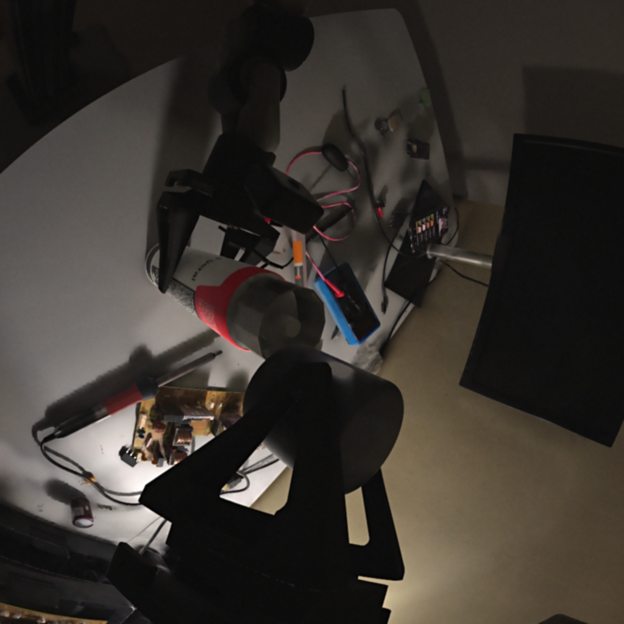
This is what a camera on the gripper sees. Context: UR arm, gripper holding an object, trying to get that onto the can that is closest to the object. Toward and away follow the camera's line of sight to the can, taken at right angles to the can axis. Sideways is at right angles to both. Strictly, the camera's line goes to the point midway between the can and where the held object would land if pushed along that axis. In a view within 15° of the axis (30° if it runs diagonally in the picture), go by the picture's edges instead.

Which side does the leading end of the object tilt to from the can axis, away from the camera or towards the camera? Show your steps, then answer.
If it were straight, the object would be seen about 50° from end-on
It's seen about 47° from end-on
Its rear end leans 50 - 47 = 3° towards the camera, so its leading end points away from the camera
So: Away

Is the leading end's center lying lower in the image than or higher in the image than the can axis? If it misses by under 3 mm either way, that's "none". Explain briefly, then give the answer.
Leading end at (289, 396), can at (294, 328)
Gap along the axis ≈ 22.2 mm
Pushed straight on, it lands at (264, 377)
Its miss has a component of 57.8 px down in the image
Scale that way ≈ 1.84 px/mm
Offset = 57.8 / 1.84 = 31.4 mm
So: Lower

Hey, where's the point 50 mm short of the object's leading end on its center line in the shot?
(368, 444)

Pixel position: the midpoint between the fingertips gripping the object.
(339, 399)

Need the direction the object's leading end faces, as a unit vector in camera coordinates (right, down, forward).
[-0.67, -0.21, 0.72]

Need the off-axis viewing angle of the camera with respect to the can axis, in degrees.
45°

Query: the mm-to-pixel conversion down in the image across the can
1.8
